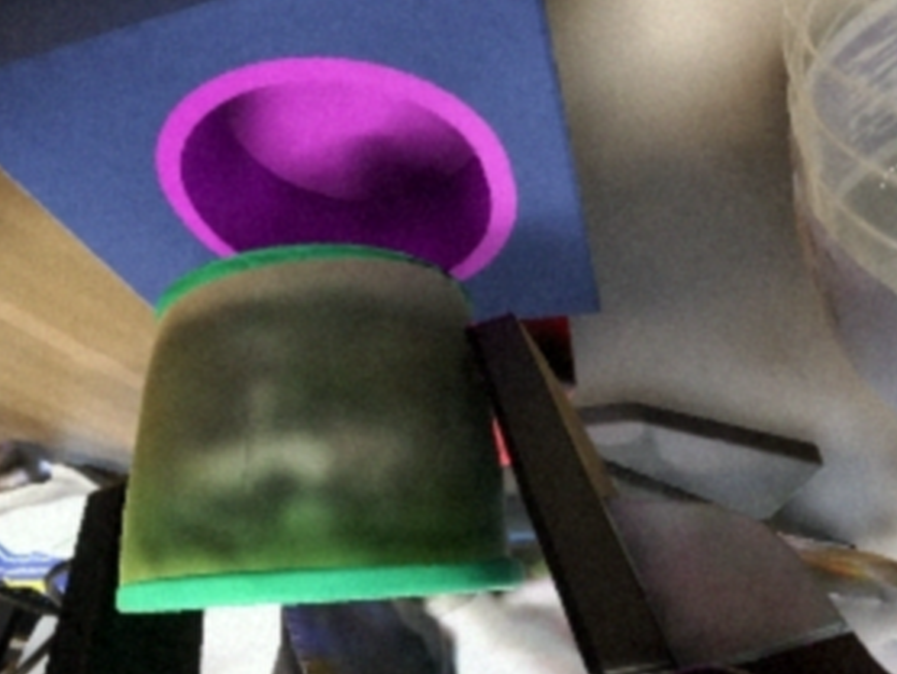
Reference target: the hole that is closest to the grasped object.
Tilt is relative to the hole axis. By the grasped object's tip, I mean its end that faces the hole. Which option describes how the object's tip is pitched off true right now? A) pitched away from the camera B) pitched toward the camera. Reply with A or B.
B

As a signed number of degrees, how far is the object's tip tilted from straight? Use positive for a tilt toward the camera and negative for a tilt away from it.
+5°

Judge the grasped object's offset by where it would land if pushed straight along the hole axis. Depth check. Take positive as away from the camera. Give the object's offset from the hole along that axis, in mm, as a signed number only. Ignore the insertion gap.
+9.2

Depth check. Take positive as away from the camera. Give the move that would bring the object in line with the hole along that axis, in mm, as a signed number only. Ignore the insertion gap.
-9.2

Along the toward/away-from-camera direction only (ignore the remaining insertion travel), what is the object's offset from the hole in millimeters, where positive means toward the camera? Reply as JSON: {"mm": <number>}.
{"mm": -9.2}

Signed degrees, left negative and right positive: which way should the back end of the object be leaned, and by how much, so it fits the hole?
-11°

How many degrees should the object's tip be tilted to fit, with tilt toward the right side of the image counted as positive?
11°

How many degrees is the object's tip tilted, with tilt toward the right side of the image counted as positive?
-11°
